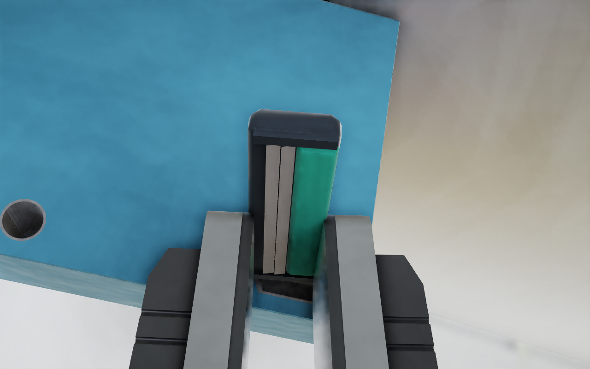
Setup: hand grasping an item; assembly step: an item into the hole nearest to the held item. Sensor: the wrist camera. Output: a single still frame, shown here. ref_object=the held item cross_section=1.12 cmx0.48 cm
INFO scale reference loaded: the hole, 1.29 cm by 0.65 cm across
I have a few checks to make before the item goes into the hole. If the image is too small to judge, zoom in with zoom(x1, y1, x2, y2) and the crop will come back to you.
zoom(180, 99, 450, 369)
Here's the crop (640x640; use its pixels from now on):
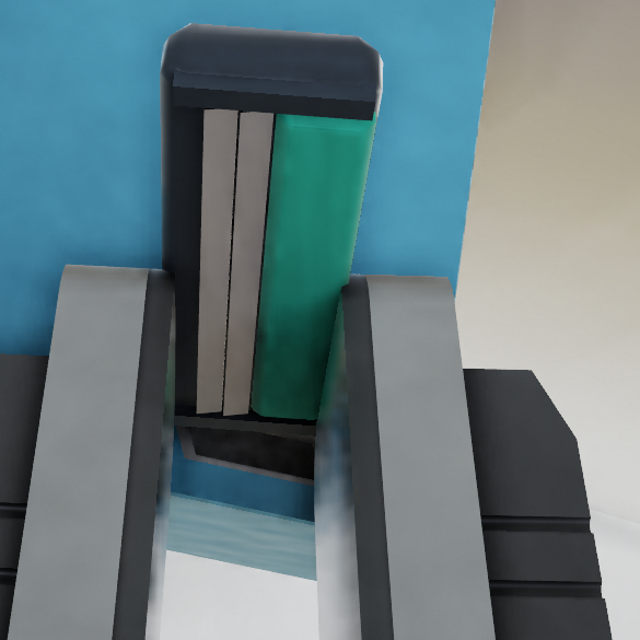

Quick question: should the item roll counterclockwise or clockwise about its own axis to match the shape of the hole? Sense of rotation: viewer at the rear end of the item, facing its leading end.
clockwise

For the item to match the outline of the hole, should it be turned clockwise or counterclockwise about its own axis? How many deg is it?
clockwise, 5°

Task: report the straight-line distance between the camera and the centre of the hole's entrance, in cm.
11.9 cm

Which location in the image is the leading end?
[245, 402]

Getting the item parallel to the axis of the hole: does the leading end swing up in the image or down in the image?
up

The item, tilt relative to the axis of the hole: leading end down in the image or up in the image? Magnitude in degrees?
down, 13°

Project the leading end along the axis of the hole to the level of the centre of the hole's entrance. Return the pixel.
[233, 418]

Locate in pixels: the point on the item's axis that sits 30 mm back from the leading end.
[265, 154]

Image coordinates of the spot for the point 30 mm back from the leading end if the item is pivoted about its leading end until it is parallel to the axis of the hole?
[339, 267]

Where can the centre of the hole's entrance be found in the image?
[278, 427]

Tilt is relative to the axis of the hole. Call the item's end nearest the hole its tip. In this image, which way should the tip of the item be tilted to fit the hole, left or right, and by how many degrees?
Left, 7 degrees

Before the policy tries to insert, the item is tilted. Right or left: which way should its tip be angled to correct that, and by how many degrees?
Left, 7 degrees

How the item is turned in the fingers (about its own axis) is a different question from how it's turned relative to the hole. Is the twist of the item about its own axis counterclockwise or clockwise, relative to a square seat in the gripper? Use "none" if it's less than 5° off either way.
none

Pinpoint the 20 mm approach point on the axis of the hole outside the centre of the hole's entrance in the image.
[338, 355]

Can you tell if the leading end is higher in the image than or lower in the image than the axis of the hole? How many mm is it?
higher, 1 mm

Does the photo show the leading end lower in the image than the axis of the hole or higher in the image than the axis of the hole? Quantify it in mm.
higher, 1 mm
